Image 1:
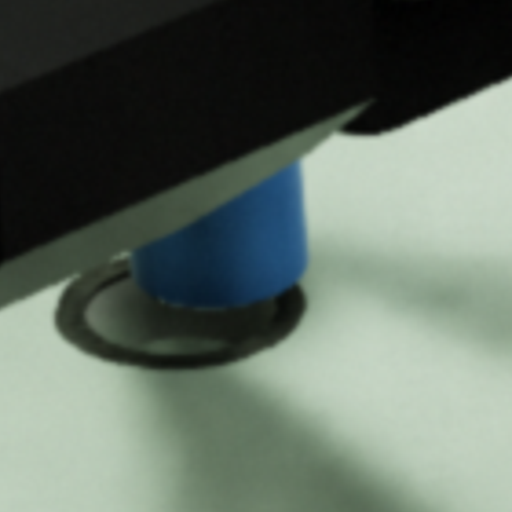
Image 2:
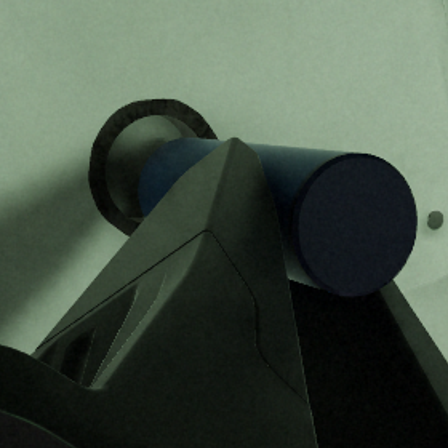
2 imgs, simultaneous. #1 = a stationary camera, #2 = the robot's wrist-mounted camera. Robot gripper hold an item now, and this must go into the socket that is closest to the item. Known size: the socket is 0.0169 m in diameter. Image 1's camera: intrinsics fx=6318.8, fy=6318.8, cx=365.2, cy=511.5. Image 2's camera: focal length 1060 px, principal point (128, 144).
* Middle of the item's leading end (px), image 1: (220, 269)
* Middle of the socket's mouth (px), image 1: (180, 307)
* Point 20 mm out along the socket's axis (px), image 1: (173, 107)
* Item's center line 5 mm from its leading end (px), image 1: (216, 219)
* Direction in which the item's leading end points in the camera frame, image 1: [0.06, 0.86, 0.50]
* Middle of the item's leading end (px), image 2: (185, 189)
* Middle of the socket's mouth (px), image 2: (157, 170)
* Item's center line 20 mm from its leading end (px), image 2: (242, 201)
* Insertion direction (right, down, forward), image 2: [-0.33, -0.09, 0.94]
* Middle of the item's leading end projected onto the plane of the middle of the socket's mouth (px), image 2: (180, 187)
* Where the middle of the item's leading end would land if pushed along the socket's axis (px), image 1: (221, 289)

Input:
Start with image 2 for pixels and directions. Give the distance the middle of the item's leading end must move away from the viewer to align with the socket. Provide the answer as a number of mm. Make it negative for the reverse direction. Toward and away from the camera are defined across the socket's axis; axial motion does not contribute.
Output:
-4.5

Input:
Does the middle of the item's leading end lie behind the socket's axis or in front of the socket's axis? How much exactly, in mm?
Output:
4.5 mm behind

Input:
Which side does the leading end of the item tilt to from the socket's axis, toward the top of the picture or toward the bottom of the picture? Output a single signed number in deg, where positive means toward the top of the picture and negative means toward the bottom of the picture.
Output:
-2.6

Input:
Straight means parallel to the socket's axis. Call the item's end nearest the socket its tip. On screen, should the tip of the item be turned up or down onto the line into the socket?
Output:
up

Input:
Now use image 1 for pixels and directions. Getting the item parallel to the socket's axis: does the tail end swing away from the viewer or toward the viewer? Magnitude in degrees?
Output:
0.9 deg toward

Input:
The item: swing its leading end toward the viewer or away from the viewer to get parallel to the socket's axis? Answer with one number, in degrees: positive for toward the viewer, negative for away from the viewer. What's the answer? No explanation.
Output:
-0.9

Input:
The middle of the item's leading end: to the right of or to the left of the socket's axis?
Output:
Right

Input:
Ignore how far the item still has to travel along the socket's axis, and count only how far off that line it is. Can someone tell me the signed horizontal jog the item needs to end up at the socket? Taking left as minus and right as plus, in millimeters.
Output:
-3.7 mm
